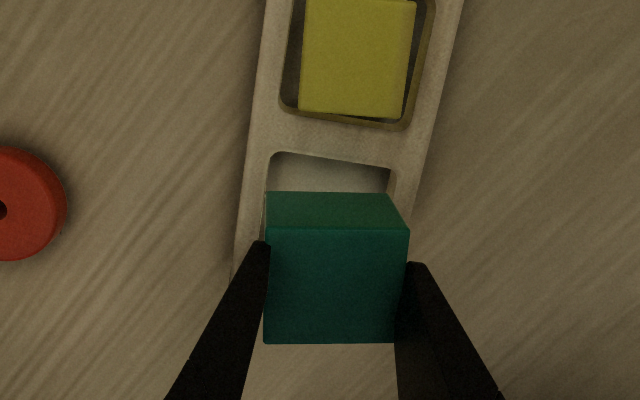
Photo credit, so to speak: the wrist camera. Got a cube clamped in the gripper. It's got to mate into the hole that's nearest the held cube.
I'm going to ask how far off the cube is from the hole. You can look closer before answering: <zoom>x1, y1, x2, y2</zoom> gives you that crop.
<zoom>190, 100, 430, 340</zoom>
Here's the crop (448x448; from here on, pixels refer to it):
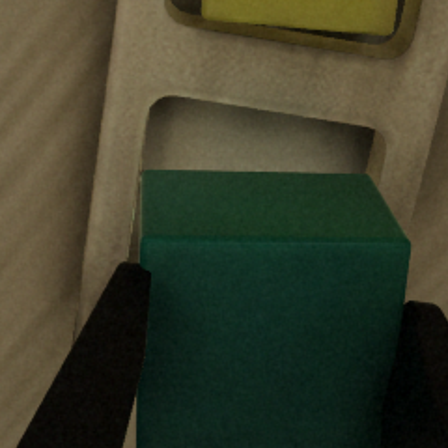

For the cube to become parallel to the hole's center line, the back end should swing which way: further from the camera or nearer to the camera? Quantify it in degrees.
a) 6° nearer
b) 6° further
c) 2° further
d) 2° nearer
d

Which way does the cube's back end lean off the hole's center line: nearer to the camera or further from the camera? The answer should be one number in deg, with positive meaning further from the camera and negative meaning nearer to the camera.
2

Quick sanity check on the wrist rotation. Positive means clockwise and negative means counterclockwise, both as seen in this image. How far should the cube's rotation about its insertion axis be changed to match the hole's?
7°

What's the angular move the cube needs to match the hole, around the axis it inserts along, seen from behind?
7 degrees clockwise

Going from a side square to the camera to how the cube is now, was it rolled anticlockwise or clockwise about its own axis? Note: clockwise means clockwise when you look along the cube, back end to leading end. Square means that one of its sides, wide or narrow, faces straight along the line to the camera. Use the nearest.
clockwise

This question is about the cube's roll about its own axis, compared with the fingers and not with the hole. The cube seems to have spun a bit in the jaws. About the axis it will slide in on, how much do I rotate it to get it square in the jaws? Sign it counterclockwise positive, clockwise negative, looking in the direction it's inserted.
-8°

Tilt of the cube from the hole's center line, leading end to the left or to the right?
left

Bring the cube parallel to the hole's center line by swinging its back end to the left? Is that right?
yes
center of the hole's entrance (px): [250, 222]
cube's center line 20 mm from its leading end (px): [266, 335]
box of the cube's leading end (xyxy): [136, 166, 371, 361]
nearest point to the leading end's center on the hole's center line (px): [255, 269]
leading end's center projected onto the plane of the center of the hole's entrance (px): [246, 222]
